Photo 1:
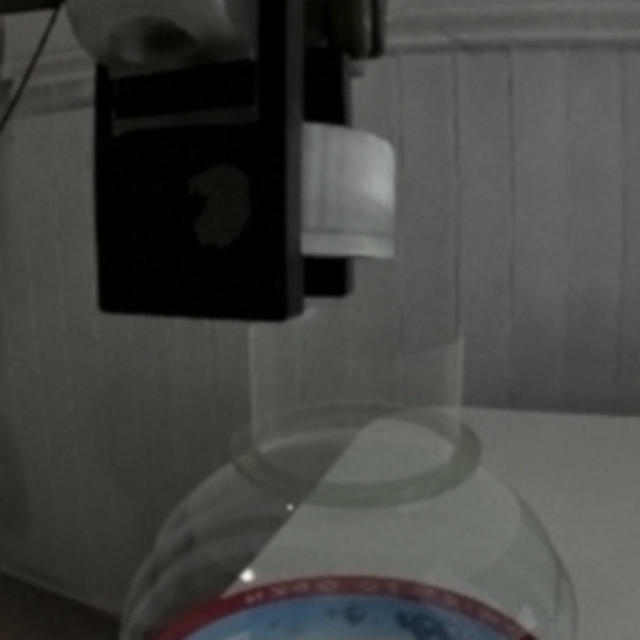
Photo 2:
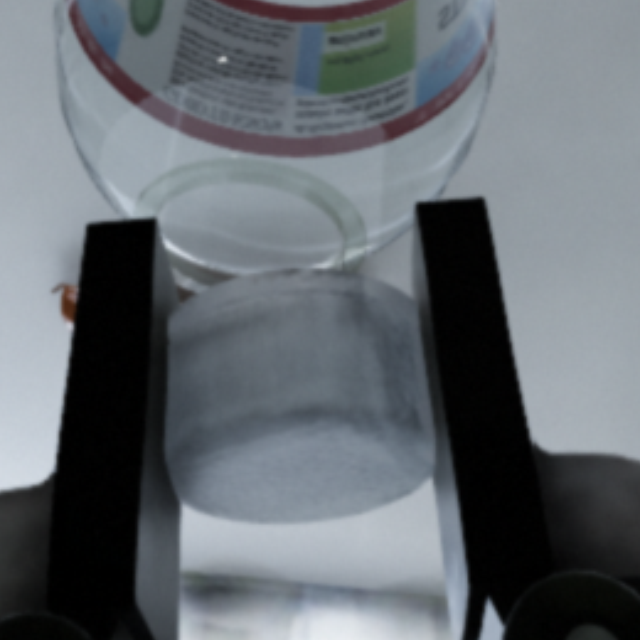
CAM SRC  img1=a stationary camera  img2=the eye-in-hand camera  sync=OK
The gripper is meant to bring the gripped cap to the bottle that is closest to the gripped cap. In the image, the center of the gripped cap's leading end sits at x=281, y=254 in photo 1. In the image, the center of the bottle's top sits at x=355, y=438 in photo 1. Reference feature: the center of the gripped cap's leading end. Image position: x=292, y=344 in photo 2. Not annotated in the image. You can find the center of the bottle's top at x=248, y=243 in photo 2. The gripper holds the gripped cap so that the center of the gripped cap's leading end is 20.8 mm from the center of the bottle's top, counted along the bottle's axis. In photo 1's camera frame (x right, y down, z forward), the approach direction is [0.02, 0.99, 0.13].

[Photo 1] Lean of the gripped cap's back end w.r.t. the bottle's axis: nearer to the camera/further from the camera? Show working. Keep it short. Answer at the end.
If it were straight, the gripped cap would be seen about 83° from end-on
It's seen about 91° from end-on
Its back end leans 91 - 83 = 8° further from the camera, so its leading end points nearer to the camera
Answer: Further
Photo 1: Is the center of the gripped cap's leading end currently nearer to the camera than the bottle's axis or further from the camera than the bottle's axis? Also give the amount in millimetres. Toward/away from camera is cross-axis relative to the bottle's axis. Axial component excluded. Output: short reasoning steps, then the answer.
Photo 1: leading end at x=281, y=254, bottle at x=355, y=438
Photo 2: leading end at x=292, y=344, bottle at x=248, y=243
Let g be the gap along the axis, d the offset away from photo 1's camera, and s the offset to the right in photo 1
s ≈ -8.9 mm
In photo 1 it looks 23.0 mm out along the axis: 0.92 g + 0.39 d + 0.02 s = 23.0
In photo 2 it looks 6.0 mm across the axis (right is positive): 0.92 d + 0.39 s = 6.0
Solving: g = 20.8 mm, d = 10.3 mm
Answer: 10.3 mm further
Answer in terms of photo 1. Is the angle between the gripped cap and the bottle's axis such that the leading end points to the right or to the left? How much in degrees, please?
2 deg left
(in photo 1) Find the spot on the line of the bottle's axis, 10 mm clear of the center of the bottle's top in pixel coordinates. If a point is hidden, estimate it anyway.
x=356, y=358
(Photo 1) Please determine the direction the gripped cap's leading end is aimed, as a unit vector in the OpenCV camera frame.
[-0.03, 1.00, -0.01]
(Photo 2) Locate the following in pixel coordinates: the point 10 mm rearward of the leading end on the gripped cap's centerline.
x=299, y=432
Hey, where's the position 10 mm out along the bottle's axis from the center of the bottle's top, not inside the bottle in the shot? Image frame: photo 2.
x=239, y=311
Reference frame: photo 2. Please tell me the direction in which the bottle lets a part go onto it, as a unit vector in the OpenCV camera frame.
[0.08, -0.78, 0.62]
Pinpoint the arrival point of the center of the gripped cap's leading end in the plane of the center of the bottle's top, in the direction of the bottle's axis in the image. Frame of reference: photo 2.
x=307, y=190
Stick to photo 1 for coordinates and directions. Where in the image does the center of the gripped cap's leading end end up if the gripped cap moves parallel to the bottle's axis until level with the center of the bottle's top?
x=284, y=409
